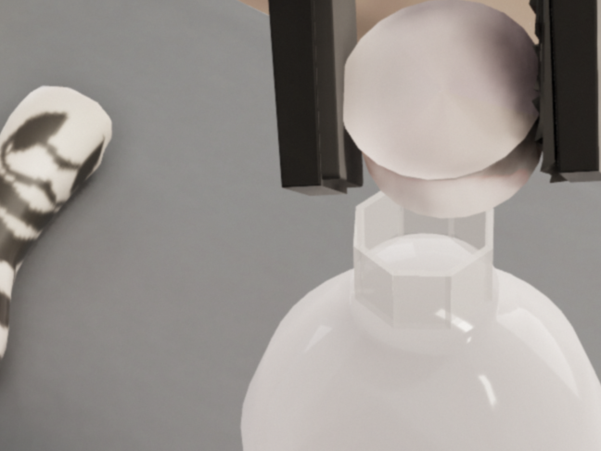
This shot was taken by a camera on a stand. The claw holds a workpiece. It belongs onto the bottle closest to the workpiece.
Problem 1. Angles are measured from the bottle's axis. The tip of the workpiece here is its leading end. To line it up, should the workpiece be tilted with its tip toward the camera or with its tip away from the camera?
Tilt it 19° with its tip toward the camera.
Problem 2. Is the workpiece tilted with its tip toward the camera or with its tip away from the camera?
It's tilted 19° with its tip away from the camera.
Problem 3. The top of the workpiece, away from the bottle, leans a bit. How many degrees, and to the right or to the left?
7° to the left
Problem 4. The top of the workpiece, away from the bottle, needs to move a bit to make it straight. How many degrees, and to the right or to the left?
7° to the right
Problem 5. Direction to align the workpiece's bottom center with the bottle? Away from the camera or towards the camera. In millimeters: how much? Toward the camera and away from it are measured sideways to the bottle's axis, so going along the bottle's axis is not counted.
towards, 0.2 mm
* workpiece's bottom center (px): (453, 136)
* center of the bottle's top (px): (423, 227)
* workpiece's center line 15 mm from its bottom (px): (442, 92)
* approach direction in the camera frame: [0.01, 0.70, 0.72]
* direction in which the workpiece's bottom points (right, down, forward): [0.14, 0.43, 0.89]
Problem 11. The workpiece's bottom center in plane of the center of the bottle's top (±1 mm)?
no
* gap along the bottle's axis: 21.2 mm
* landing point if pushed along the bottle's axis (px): (453, 226)
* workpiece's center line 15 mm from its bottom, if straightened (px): (454, 69)
